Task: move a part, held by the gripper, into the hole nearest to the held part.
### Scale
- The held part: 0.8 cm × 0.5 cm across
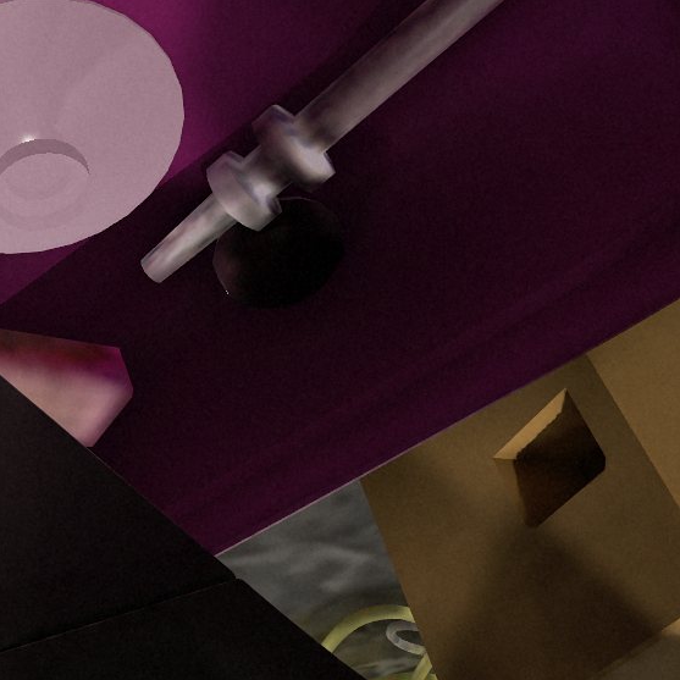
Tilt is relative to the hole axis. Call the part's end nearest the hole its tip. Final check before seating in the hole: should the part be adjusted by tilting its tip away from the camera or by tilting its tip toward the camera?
It should be adjusted by tilting its tip 10° toward the camera.
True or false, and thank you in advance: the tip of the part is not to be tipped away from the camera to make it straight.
True
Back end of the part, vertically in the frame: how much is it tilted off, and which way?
2°, up
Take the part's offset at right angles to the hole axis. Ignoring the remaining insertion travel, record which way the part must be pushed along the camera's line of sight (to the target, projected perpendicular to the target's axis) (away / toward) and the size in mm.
Away, 2.4 mm
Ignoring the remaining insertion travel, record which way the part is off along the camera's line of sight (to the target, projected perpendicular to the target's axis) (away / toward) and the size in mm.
Toward, 2.4 mm
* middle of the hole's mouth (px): [547, 461]
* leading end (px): [103, 399]
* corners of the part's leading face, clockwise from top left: [118, 347], [135, 393], [89, 450], [75, 405]
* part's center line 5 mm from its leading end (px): [53, 392]
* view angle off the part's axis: 58°
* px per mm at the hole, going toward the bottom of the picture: 9.7
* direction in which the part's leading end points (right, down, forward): [0.86, 0.14, 0.49]
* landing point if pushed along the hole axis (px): [566, 440]
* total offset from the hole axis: 3.3 mm
